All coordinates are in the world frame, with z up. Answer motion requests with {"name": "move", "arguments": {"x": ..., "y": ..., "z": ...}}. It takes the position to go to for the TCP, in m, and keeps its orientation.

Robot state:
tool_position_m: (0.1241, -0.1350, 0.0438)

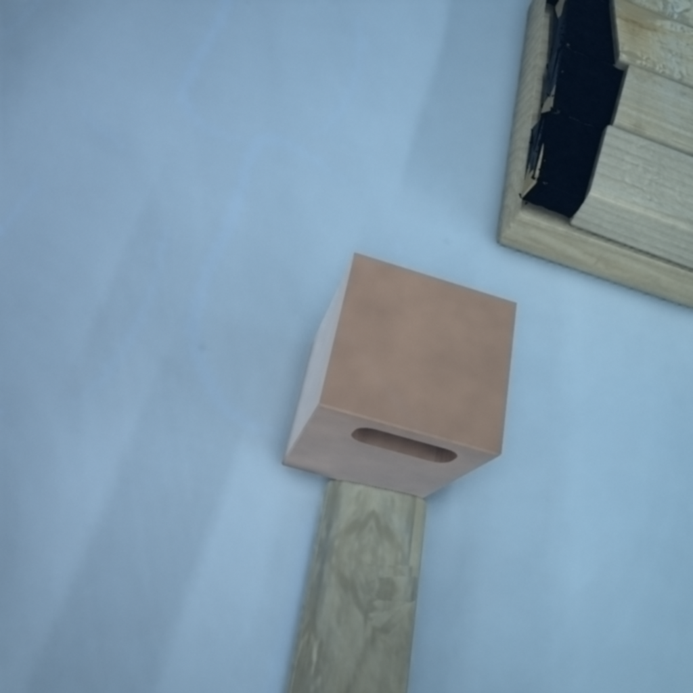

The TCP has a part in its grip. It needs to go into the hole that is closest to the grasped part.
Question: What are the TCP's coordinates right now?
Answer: (0.1241, -0.1350, 0.0438)
